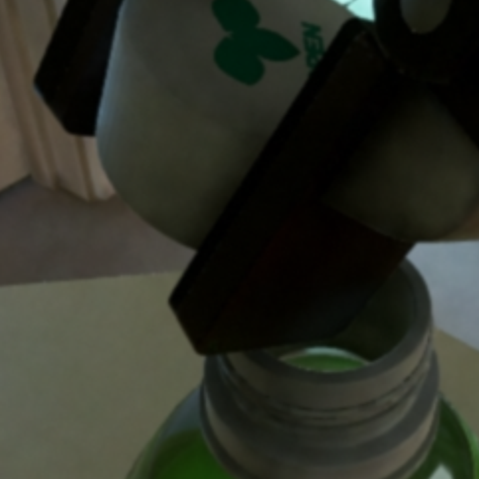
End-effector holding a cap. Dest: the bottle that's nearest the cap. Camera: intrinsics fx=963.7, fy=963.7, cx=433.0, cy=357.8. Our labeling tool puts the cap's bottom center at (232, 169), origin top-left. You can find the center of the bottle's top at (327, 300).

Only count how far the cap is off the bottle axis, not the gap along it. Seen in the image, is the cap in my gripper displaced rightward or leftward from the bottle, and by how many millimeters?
Leftward, 10.6 mm
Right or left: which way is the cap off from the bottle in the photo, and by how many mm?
Left, 10.6 mm
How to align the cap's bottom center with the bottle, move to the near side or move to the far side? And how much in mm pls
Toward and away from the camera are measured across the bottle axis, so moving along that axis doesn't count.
8.7 mm to the near side
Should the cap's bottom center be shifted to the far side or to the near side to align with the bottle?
near side
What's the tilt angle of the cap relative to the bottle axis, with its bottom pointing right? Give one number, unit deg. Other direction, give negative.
-16.9
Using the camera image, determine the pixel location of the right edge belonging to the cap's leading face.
(356, 197)
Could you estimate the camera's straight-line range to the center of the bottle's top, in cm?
11.6 cm
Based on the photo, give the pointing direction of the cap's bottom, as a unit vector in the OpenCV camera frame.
[-0.39, 0.58, 0.71]
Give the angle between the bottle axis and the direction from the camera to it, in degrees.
41.7
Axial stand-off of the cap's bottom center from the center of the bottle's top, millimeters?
12.7 mm
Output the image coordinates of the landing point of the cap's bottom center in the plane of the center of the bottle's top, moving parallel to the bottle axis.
(238, 248)
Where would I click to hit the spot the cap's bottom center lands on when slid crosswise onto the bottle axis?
(329, 222)
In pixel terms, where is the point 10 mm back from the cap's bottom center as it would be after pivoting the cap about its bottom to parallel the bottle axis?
(227, 95)
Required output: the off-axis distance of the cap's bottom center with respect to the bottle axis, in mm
13.7
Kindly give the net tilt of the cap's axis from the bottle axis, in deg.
16.9
